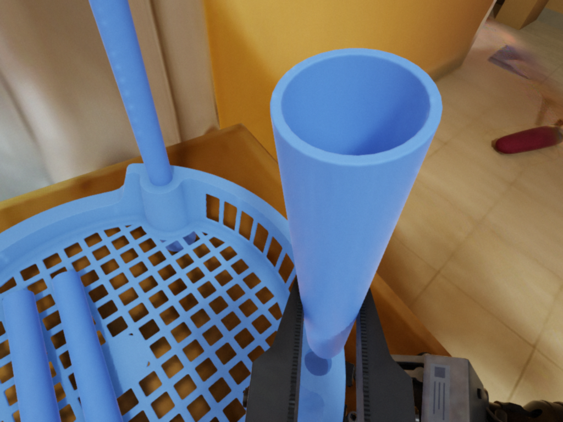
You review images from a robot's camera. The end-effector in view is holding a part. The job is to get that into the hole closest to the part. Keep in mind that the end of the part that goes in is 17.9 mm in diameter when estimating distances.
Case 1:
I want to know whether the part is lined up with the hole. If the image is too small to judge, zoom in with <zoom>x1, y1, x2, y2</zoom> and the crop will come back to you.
<zoom>260, 280, 400, 420</zoom>
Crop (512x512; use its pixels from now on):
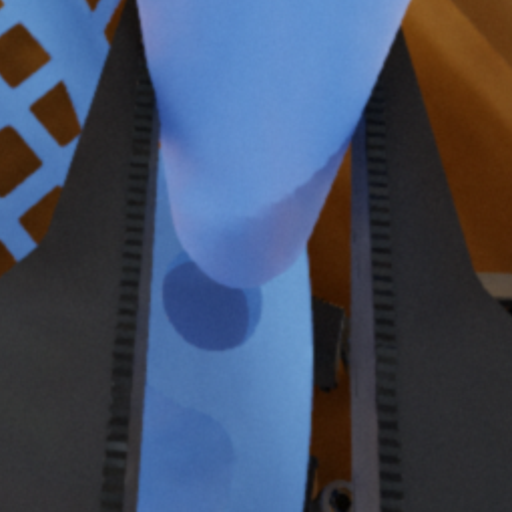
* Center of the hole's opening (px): (212,295)
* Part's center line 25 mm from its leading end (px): (242,201)
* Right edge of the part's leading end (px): (294,229)
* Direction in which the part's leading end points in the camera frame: [0.10, 0.51, 0.85]
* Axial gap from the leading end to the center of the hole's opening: 33.6 mm
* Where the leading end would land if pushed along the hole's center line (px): (205,283)
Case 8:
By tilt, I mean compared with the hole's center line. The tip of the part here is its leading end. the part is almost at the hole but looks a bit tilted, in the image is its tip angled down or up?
its tip is angled up.
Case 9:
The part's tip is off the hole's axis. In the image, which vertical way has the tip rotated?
Up
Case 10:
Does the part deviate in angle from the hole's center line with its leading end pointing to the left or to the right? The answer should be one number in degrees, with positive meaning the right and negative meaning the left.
10
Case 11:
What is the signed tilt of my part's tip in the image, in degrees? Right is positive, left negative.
10°
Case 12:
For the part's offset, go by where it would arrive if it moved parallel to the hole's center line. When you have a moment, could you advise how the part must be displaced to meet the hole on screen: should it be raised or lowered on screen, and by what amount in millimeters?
Lowered, 2.2 mm
